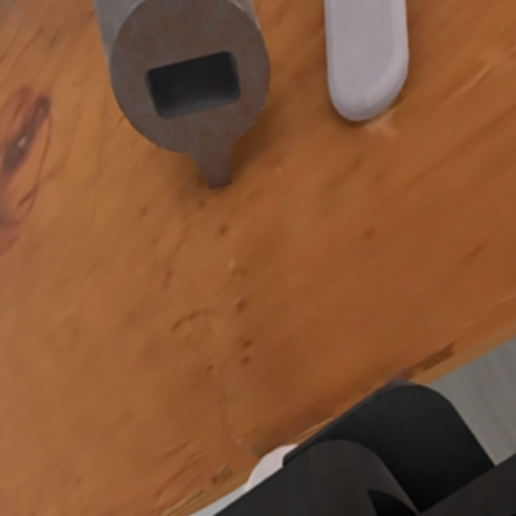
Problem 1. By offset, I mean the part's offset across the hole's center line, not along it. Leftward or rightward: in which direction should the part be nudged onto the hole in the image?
Rightward

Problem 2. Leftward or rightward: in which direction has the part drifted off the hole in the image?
Leftward

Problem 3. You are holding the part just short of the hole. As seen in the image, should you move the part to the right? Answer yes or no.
Yes

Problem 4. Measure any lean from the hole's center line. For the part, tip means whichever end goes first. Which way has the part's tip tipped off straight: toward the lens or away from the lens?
Away from the lens, by 15°.

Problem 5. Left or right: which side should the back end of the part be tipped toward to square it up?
Left

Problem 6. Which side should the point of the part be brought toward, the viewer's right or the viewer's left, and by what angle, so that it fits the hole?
The viewer's right, 15°

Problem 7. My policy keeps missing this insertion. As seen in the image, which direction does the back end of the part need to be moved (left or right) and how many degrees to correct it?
Left, 15 degrees
